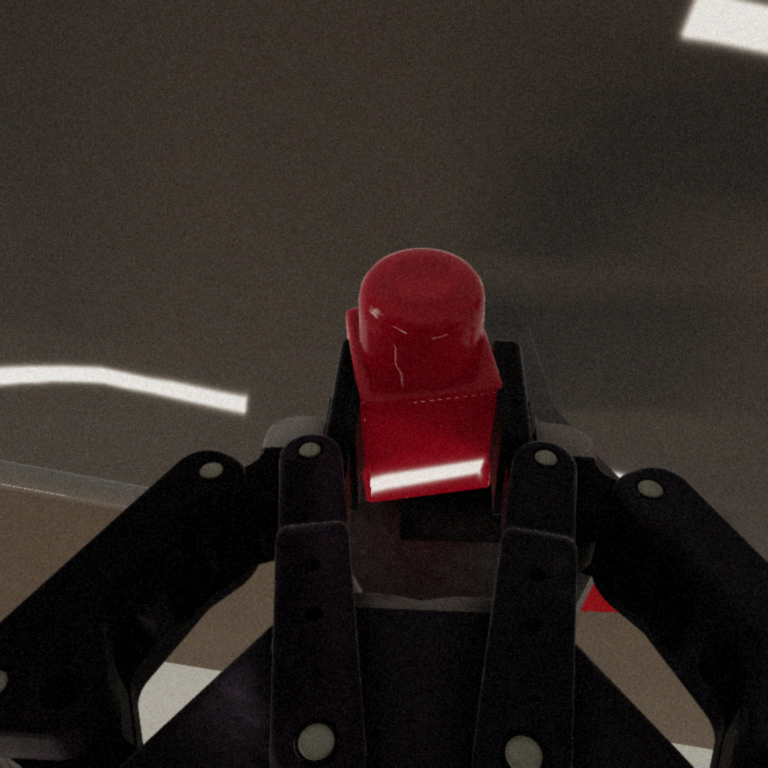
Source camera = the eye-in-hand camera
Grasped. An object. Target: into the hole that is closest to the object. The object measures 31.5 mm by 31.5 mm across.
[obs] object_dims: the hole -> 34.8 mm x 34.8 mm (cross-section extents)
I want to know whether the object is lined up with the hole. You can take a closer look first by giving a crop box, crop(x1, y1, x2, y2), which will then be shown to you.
crop(240, 150, 680, 590)
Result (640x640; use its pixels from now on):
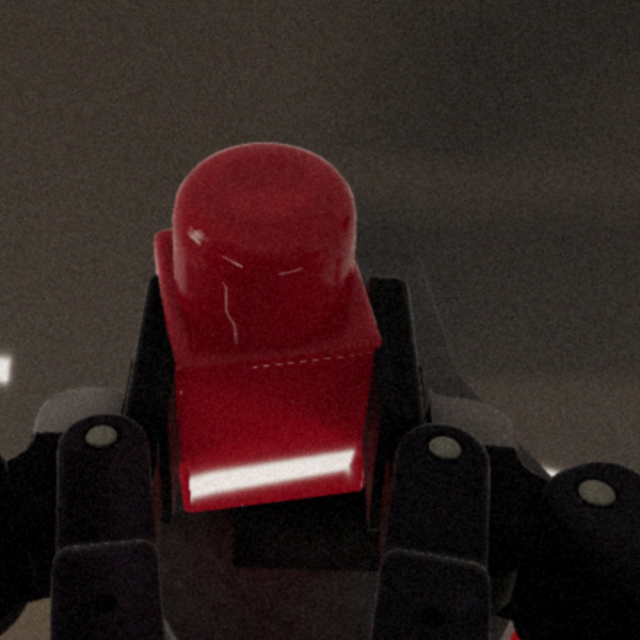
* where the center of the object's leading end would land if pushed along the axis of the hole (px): (259, 476)
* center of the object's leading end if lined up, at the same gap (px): (332, 442)

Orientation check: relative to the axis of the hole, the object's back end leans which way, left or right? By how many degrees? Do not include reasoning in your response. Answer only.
0°
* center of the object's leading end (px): (260, 430)
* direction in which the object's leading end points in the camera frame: [0.02, 0.67, 0.74]
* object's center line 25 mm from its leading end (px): (262, 337)

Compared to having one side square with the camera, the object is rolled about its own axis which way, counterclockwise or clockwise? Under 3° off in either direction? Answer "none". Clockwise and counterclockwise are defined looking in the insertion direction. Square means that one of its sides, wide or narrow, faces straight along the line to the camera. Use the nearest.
counterclockwise

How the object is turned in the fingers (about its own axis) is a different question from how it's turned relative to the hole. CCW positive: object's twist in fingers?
+11°

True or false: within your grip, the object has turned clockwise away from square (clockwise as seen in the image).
False

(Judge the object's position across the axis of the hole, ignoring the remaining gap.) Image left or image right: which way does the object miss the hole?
Image left

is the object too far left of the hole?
yes

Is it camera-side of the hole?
No.

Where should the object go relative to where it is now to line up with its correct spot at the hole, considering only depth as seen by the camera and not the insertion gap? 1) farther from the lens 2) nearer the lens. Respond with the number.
2
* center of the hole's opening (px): (327, 488)

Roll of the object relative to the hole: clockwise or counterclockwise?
counterclockwise
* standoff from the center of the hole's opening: 14.7 mm
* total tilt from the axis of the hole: 0°
